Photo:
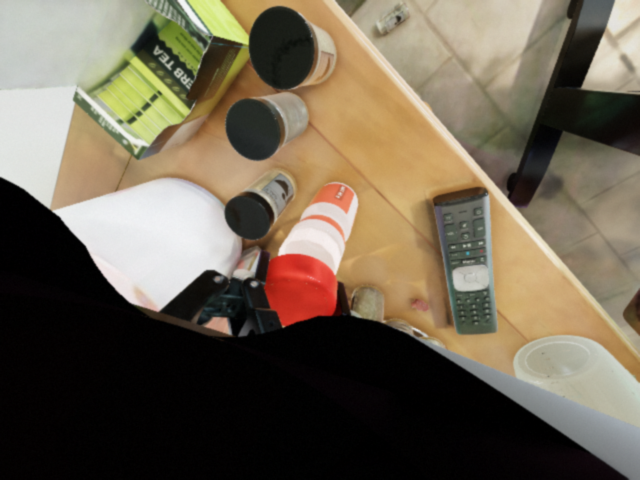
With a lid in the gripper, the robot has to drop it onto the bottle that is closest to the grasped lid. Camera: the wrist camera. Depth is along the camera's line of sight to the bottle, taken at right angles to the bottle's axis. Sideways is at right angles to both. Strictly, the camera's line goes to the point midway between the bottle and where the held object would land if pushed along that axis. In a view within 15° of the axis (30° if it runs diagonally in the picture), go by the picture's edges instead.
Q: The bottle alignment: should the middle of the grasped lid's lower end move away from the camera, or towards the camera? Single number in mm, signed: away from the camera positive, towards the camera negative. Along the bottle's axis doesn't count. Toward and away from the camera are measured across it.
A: 0

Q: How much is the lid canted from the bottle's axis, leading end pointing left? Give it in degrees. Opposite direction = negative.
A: 10

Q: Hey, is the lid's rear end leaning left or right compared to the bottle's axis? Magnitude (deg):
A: 10° right

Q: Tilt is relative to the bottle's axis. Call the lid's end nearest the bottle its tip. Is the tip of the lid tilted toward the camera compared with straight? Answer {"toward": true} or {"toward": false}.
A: {"toward": true}
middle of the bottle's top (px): (306, 264)
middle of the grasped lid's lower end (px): (298, 282)
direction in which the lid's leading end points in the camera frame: [0.08, -0.60, 0.80]
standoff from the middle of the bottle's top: 22 mm
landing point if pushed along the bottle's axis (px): (306, 264)
